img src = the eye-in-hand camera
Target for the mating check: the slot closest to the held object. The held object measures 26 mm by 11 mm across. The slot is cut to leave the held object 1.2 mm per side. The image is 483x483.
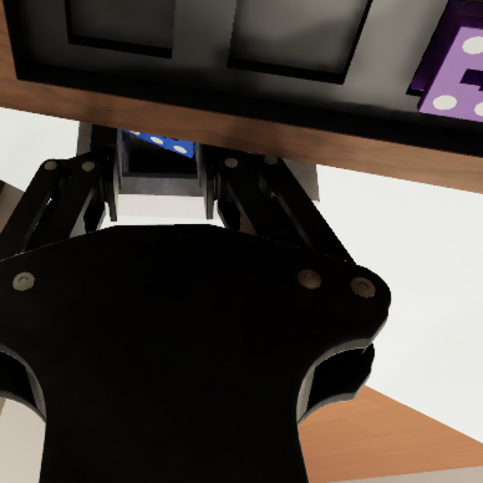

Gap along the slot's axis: 3.5 mm
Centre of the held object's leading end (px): x=162, y=132
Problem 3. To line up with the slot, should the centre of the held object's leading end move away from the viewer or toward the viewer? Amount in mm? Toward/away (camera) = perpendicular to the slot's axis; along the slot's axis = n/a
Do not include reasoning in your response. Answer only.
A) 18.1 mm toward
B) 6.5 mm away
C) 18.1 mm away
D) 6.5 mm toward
D
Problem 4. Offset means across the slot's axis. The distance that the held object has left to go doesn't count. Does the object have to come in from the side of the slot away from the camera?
Yes
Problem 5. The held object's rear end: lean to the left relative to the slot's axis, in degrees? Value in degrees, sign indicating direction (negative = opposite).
-4
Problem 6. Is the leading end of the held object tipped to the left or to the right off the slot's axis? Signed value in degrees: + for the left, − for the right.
4
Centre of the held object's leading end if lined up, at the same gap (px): x=162, y=150
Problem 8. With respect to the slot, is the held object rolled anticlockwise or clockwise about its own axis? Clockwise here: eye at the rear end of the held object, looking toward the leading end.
Clockwise
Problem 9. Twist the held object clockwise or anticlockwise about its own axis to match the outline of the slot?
Anticlockwise
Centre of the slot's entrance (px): x=163, y=154
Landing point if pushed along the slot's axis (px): x=163, y=135
